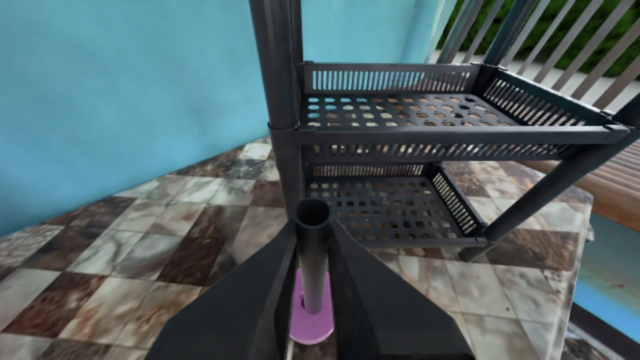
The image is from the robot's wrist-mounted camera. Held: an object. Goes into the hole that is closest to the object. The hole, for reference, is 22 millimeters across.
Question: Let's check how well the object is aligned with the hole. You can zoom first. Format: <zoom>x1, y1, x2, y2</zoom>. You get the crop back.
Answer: <zoom>270, 260, 370, 360</zoom>
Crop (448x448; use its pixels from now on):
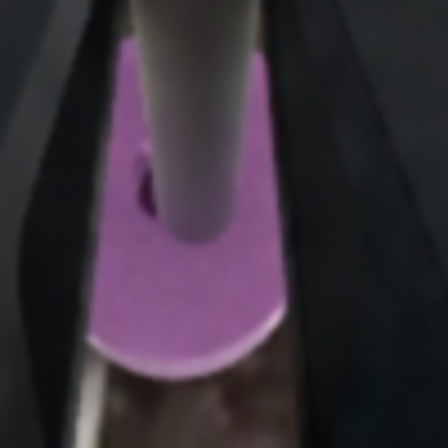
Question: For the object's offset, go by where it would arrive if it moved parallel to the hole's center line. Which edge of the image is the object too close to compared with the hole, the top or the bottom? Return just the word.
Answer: bottom
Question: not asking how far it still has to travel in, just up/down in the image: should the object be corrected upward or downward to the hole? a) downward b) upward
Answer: b
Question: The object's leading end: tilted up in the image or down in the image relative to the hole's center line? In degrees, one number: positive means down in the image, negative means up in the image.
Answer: 1
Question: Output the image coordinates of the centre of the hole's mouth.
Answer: (176, 173)
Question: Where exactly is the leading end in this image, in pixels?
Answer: (196, 196)
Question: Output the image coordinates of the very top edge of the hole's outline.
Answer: (178, 124)
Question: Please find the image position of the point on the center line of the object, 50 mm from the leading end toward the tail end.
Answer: (196, 111)
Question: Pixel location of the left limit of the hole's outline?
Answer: (132, 173)
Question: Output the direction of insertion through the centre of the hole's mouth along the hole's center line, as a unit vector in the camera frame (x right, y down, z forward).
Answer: [-0.02, 0.71, 0.70]
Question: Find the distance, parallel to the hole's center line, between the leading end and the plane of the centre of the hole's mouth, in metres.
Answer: Can't tell exactly when looking along the axis: probably 0.0300 to 0.0570 m. A side view would help.
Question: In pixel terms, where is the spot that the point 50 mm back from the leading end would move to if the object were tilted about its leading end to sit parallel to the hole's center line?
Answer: (195, 117)
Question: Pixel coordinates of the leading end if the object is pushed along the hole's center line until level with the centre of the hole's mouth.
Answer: (197, 234)
